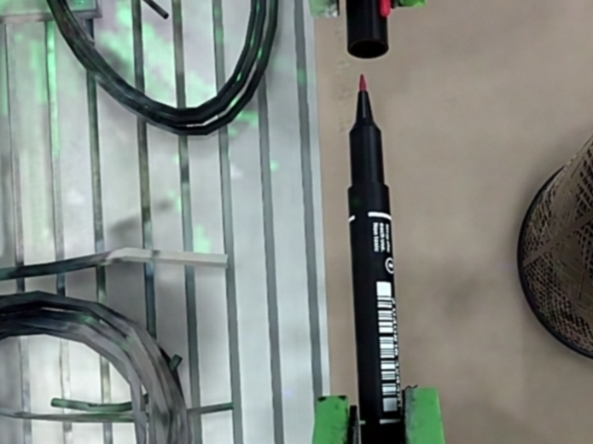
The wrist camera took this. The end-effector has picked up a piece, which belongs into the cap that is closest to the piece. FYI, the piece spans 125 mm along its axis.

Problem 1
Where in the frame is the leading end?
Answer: (362, 74)
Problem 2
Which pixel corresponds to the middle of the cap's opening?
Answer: (367, 49)
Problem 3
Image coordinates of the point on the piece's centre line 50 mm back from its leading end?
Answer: (372, 262)
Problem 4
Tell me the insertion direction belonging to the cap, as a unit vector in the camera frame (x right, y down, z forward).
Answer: [-0.04, -1.00, 0.00]
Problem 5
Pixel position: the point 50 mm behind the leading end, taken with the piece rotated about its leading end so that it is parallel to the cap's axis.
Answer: (369, 265)
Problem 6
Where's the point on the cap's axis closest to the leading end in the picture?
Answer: (368, 70)
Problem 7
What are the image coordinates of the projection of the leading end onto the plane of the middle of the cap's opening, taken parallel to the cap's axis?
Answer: (361, 52)
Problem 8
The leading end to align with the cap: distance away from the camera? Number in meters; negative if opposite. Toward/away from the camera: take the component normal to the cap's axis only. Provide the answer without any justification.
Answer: -0.0019
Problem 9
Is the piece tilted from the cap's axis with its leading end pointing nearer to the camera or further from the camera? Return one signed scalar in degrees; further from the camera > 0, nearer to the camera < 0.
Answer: 5
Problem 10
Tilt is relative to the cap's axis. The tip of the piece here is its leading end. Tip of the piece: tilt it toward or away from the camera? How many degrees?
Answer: Toward, 5°
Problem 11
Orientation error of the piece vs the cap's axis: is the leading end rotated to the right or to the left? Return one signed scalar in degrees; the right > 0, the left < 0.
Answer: -1
